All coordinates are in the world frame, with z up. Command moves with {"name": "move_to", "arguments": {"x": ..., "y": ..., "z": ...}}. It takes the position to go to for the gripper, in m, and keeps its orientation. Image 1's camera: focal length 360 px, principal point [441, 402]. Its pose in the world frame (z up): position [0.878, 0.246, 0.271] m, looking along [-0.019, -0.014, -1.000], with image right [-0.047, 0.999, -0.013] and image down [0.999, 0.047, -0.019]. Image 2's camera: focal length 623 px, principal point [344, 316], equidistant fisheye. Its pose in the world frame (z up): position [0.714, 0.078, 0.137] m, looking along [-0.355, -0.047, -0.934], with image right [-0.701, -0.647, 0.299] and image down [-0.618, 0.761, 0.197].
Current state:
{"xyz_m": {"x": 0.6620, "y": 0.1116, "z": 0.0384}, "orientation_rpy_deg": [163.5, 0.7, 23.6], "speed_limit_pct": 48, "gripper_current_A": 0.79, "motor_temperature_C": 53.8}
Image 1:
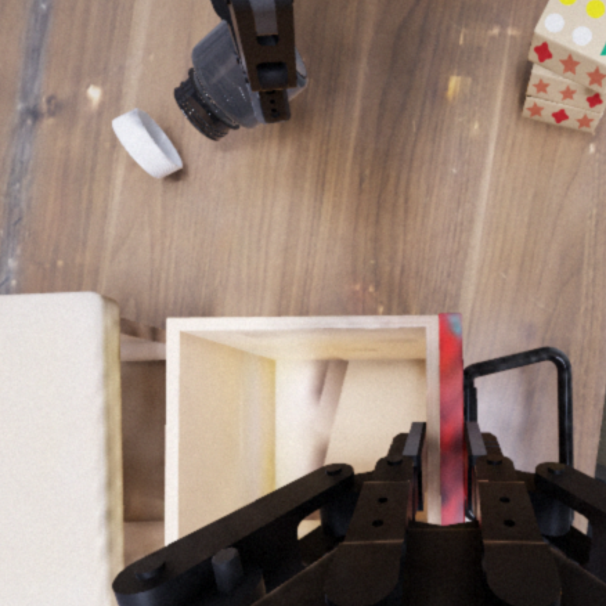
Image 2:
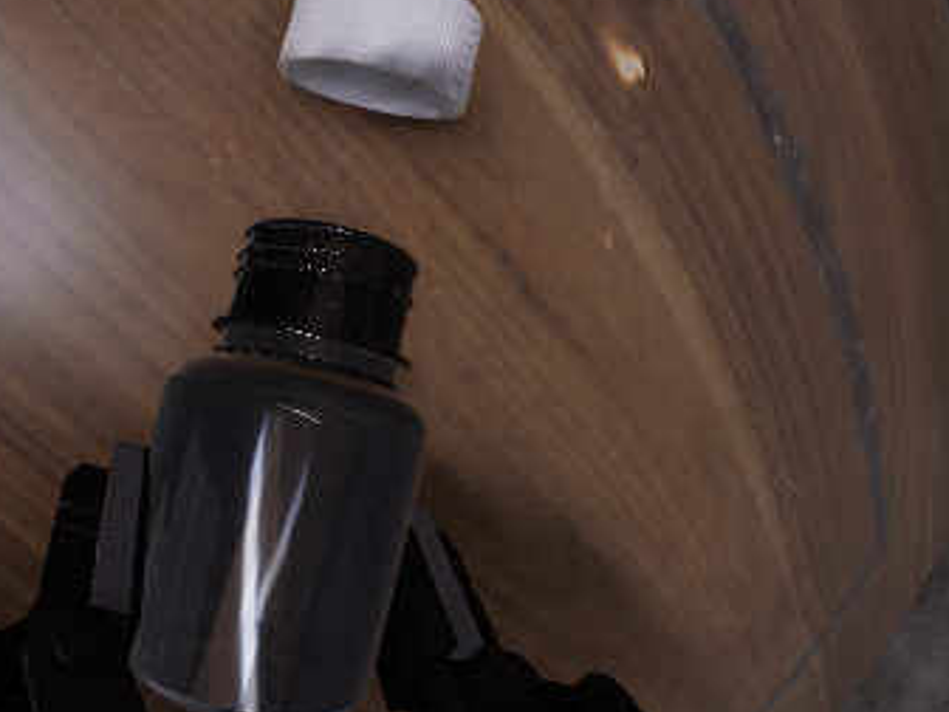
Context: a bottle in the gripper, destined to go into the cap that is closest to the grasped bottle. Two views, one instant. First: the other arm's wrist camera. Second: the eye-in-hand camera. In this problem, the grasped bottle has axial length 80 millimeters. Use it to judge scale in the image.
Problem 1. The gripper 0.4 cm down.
{"name": "move_to", "arguments": {"x": 0.6620, "y": 0.1116, "z": 0.0344}}
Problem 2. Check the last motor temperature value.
53.8 C
